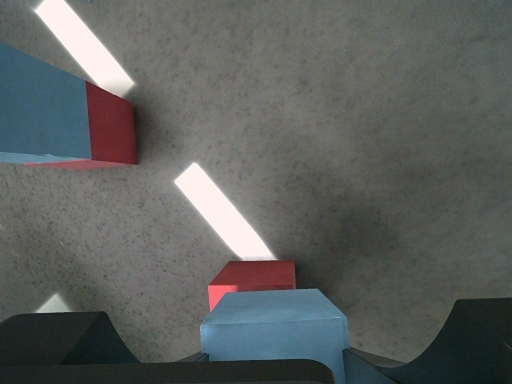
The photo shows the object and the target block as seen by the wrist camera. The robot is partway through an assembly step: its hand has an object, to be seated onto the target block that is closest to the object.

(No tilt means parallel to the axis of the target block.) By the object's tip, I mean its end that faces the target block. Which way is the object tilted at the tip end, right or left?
Left

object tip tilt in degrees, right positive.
-4

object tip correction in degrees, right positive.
4

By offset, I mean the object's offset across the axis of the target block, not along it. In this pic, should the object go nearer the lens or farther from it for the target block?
Farther

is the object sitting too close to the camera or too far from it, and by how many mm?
too close to the camera, 4.3 mm

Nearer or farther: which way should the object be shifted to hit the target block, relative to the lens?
Farther

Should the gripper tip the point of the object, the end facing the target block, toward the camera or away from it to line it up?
Toward the camera

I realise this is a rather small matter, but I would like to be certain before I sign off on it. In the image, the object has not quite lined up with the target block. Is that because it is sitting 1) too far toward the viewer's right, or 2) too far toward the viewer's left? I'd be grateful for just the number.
1

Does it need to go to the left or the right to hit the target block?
left
